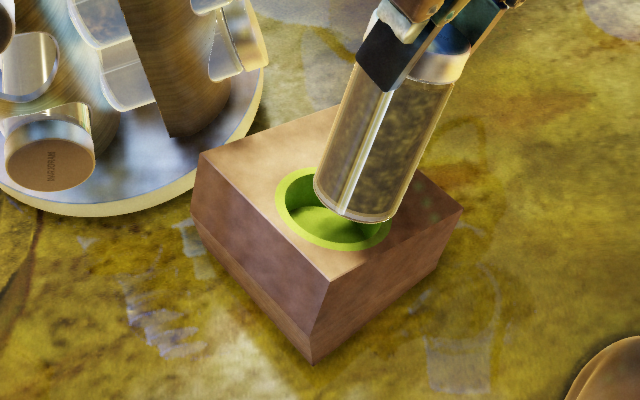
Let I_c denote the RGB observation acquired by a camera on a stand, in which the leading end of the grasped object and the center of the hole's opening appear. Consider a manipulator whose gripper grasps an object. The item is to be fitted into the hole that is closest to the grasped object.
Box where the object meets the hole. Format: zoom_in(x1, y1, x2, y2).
zoom_in(220, 50, 480, 310)
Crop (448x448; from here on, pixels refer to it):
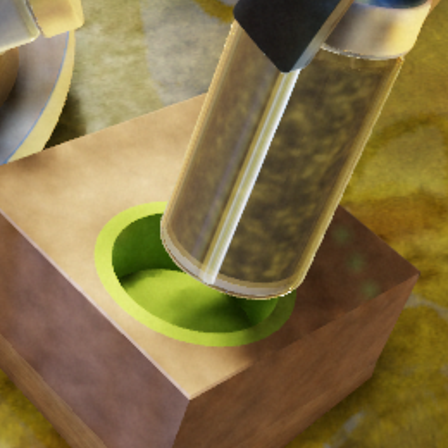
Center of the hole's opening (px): (196, 270)
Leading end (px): (230, 253)
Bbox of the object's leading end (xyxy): [159, 207, 300, 302]
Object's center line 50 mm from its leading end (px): (291, 106)
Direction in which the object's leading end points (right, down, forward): [-0.29, 0.77, 0.57]
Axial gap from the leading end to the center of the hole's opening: 7.4 mm
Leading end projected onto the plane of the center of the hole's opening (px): (223, 272)
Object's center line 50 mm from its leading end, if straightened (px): (282, 113)

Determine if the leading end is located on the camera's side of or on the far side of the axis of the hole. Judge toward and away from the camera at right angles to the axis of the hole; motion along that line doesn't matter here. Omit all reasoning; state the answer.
Far side

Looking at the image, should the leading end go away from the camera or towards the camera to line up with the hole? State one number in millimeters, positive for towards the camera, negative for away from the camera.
3.2

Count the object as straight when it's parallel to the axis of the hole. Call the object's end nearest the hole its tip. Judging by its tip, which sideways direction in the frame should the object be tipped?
Right

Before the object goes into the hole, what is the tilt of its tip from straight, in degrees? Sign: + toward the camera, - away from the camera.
+6°

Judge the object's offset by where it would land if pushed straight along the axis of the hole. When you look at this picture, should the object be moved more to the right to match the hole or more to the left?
left
